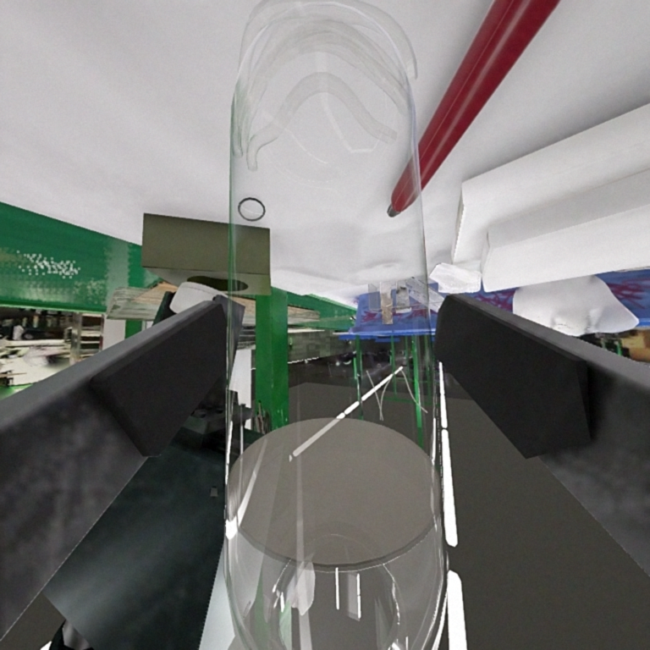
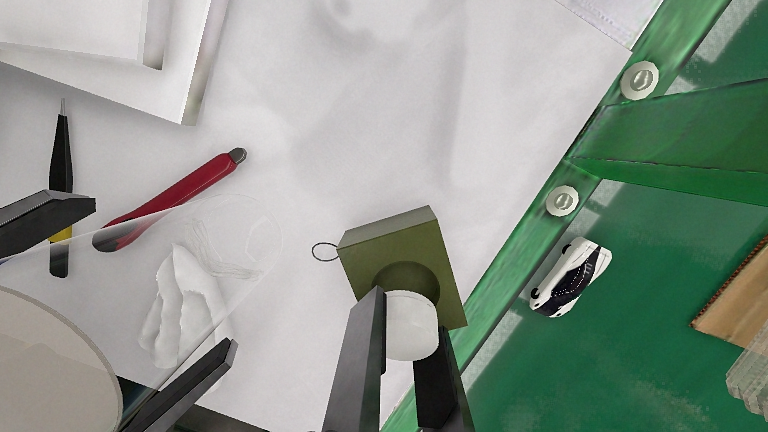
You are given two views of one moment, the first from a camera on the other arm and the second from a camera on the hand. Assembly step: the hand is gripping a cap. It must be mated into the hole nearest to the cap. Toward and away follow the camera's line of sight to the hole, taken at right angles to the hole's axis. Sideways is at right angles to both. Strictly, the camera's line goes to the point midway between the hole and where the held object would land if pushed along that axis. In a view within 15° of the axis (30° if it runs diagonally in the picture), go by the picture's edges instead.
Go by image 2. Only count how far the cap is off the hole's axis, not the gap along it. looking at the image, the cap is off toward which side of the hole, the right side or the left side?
the left side

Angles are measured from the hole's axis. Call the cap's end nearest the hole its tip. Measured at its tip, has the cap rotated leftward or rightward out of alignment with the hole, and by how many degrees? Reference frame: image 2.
Rightward, 6°

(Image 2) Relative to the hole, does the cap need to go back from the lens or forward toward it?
Forward toward the lens, 6.0 mm.

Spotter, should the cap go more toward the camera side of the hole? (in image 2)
Yes

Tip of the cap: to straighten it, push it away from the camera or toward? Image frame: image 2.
Away

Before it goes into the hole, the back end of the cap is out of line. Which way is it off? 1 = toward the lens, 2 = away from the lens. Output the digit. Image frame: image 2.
2
